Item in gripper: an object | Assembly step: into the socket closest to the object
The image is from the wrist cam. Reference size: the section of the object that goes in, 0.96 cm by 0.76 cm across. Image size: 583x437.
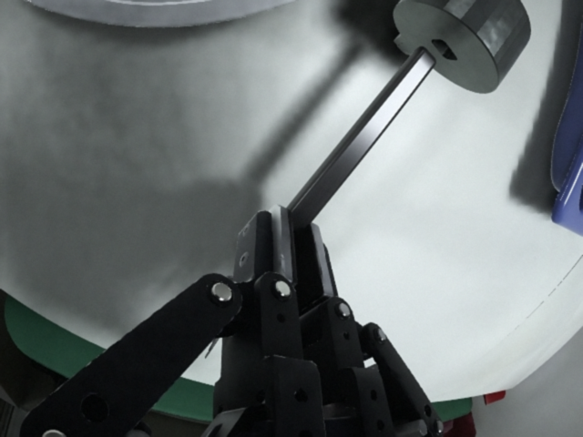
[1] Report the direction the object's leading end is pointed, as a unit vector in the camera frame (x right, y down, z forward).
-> [0.58, -0.73, -0.36]
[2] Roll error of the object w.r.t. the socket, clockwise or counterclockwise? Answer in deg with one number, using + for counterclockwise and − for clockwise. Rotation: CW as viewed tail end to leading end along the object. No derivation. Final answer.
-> 6
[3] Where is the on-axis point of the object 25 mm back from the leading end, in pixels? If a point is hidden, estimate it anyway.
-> (393, 97)
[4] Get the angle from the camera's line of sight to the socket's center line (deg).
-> 63
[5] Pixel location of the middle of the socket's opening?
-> (444, 49)
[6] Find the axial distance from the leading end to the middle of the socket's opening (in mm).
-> 6.4
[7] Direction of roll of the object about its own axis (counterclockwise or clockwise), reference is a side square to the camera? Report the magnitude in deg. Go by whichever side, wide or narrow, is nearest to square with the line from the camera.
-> 22° clockwise
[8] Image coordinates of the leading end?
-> (428, 52)
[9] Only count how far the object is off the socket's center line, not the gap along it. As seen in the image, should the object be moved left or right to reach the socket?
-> Right
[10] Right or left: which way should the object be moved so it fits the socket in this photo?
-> right
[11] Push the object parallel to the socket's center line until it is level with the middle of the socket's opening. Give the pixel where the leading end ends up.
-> (437, 42)
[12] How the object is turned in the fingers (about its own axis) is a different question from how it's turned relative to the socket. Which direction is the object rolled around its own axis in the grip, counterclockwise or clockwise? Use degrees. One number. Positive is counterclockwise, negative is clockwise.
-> 8
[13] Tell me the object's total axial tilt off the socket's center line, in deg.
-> 1
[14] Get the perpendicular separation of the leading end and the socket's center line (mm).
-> 4.1
